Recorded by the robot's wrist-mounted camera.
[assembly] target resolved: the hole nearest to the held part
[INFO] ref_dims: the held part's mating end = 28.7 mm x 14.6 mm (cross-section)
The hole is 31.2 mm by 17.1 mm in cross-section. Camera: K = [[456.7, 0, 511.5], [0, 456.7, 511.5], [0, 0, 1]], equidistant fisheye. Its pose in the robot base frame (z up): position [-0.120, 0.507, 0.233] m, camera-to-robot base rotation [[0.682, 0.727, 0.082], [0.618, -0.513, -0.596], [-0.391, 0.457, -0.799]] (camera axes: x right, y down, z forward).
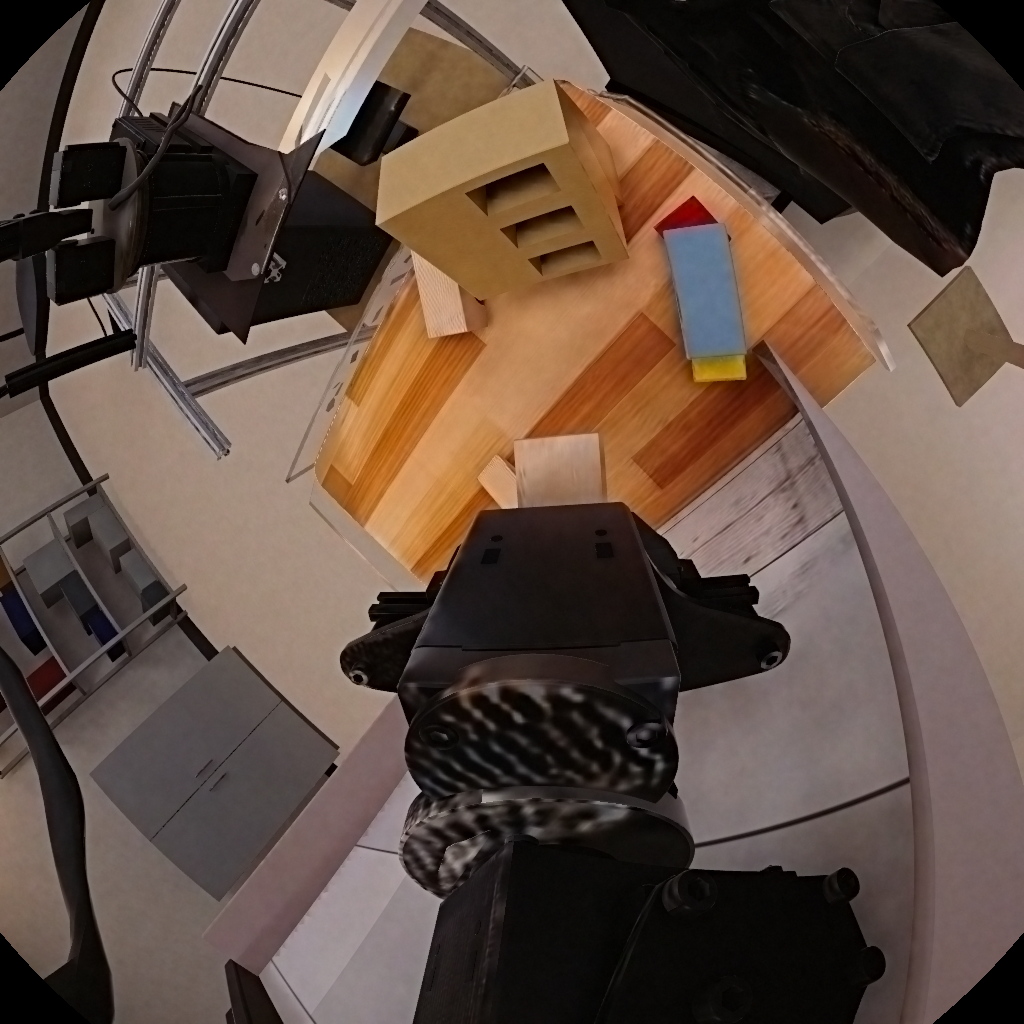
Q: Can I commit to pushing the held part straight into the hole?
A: Not yet. Tilt the held part's tail end 7° toward the viewer, pivoting on its leading end. Roll it 8° anticlockwise, as seen from its tail end. Shift the held part 3.0 mm to the right and 2.8 mm away from the viewer. Then slide it straight in.
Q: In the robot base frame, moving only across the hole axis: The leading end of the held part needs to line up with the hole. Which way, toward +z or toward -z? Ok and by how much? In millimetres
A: 3.2 mm -z
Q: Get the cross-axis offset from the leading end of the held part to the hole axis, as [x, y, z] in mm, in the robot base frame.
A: [2.4, 0.7, -3.2]
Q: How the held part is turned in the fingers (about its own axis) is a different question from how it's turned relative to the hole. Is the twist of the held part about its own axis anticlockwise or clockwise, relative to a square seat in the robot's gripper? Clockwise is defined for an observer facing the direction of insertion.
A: anticlockwise
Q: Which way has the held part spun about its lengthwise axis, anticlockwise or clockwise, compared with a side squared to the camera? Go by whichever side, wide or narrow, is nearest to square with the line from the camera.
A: anticlockwise
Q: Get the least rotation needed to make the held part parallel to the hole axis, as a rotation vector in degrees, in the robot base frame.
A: [-5, -5, 3]
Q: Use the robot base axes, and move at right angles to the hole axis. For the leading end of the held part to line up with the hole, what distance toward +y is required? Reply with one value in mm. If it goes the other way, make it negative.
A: 0.7
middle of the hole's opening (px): (542, 227)
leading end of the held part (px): (559, 436)
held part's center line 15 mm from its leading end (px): (562, 480)
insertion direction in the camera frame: [-0.08, -1.00, 0.06]
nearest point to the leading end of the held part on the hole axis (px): (568, 437)
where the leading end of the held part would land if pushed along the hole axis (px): (535, 224)
